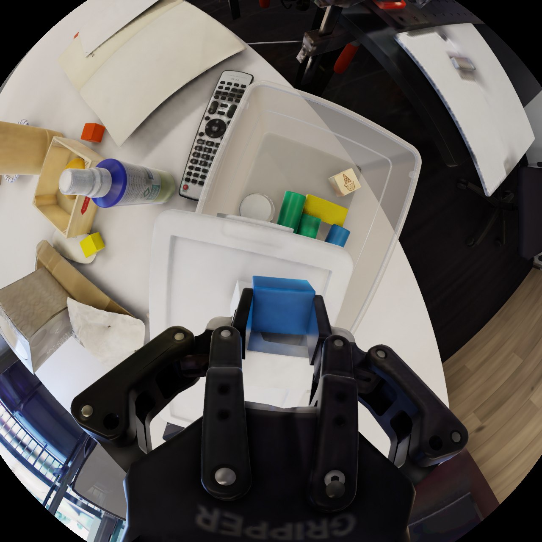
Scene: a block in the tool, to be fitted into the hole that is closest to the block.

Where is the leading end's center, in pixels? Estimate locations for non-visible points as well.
(276, 326)
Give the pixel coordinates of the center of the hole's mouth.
(286, 336)
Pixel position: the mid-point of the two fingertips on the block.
(281, 303)
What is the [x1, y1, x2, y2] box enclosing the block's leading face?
[248, 316, 307, 335]
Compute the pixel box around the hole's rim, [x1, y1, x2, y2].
[256, 324, 315, 346]
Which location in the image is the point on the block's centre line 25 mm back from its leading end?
(281, 290)
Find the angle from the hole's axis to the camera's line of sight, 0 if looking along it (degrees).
60 deg
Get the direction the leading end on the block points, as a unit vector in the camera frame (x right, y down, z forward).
[-0.10, 0.94, 0.34]
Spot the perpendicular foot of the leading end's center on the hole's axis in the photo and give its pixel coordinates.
(289, 329)
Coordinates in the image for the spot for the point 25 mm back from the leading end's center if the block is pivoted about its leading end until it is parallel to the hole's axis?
(290, 291)
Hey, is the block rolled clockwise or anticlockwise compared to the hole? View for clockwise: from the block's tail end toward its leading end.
clockwise
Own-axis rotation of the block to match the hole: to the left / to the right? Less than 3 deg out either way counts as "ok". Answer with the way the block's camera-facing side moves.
right
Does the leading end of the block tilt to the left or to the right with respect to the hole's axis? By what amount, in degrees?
right, 11 deg
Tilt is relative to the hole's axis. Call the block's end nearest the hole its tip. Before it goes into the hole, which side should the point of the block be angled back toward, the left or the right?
It should be angled back toward the left.
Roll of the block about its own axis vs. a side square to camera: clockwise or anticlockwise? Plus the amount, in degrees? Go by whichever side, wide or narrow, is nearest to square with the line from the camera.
anticlockwise, 6 deg
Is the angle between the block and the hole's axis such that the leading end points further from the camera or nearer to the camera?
further
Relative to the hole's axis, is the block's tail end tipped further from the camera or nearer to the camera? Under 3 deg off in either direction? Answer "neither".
nearer
